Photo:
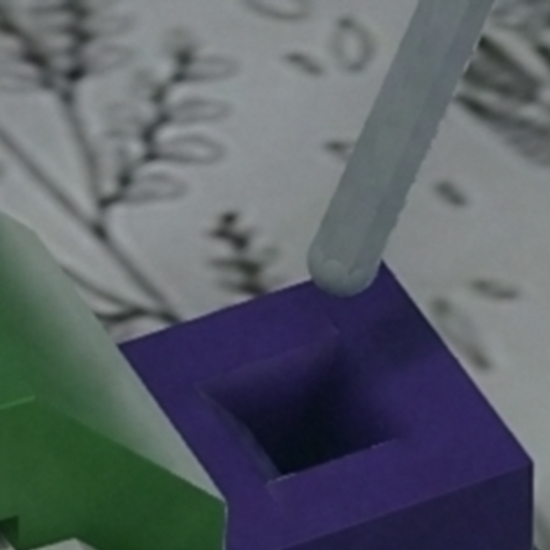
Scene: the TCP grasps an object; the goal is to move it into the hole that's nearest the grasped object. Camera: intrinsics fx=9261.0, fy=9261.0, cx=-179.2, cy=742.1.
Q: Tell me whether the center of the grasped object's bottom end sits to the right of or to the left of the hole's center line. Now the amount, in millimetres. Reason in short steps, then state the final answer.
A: Bottom at [329, 289], hole at [302, 408]
Gap along the axis ≈ 12.3 mm
Pushed straight in, it lands at [330, 411]
Its miss has a component of 28.3 px to the right
Scale that way ≈ 13.39 px/mm
Offset = 28.3 / 13.39 = 2.1 mm
Final answer: right, 2.1 mm
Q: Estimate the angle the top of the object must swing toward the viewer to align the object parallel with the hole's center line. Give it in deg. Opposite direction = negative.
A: +12
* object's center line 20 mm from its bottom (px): [428, 66]
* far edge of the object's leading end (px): [327, 272]
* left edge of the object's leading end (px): [299, 279]
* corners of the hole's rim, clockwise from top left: [202, 386], [336, 340], [403, 431], [267, 477]
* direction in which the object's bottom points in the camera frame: [-0.33, 0.79, 0.52]
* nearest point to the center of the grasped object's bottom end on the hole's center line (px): [301, 286]
